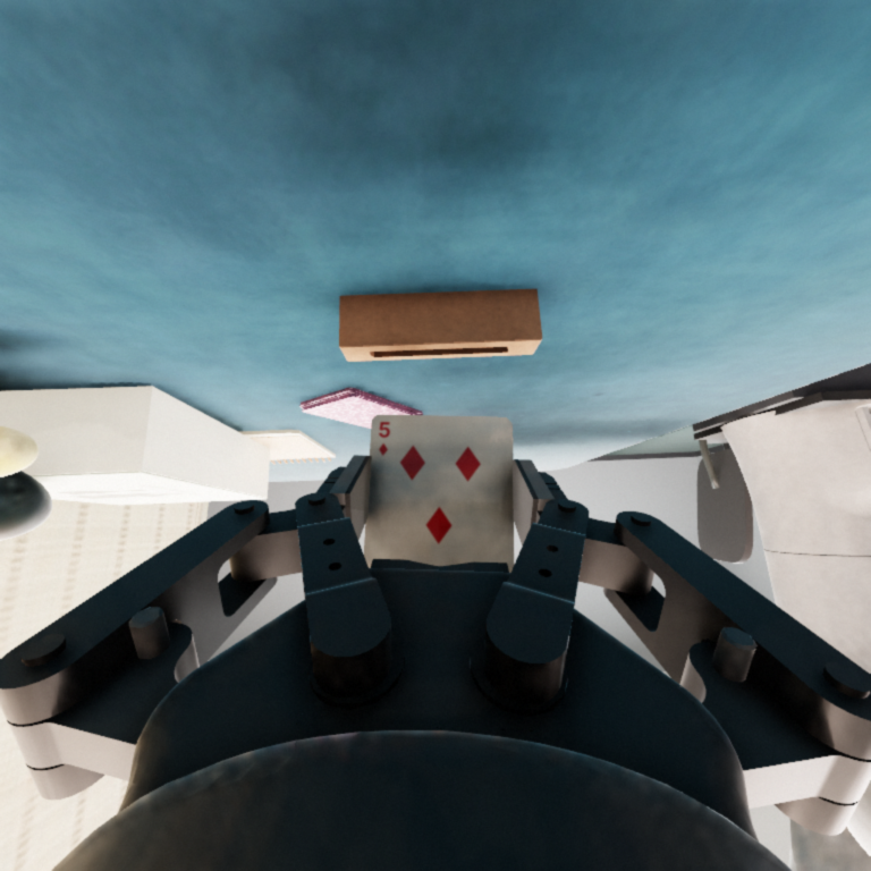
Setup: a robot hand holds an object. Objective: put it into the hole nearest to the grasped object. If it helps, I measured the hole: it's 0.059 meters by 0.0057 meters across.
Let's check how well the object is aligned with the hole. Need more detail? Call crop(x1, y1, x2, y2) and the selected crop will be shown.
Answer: crop(260, 260, 640, 640)
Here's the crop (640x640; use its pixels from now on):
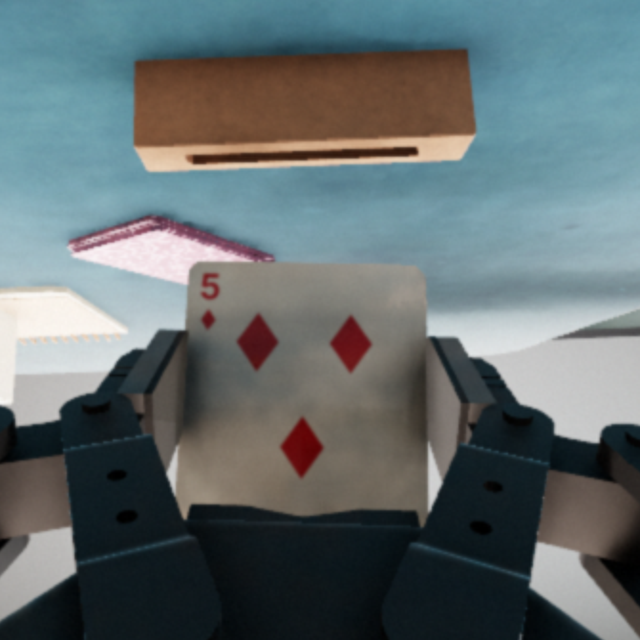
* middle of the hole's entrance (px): (303, 155)
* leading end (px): (308, 264)
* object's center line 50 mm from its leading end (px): (303, 474)
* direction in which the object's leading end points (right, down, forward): [0.03, -0.98, 0.20]
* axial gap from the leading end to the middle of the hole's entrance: 28 mm
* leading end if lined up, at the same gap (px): (308, 261)
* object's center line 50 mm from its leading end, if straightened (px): (318, 474)
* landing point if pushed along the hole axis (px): (303, 159)
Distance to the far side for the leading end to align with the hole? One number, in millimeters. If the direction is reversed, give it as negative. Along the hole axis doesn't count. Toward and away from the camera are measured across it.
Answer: -2
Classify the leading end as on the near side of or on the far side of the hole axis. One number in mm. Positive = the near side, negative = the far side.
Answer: -2
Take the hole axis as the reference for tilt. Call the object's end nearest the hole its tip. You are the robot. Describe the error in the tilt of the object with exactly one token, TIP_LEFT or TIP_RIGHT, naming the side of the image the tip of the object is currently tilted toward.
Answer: TIP_RIGHT
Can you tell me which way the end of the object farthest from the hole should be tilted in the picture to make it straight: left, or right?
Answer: Right
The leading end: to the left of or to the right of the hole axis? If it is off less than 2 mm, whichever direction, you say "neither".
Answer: neither
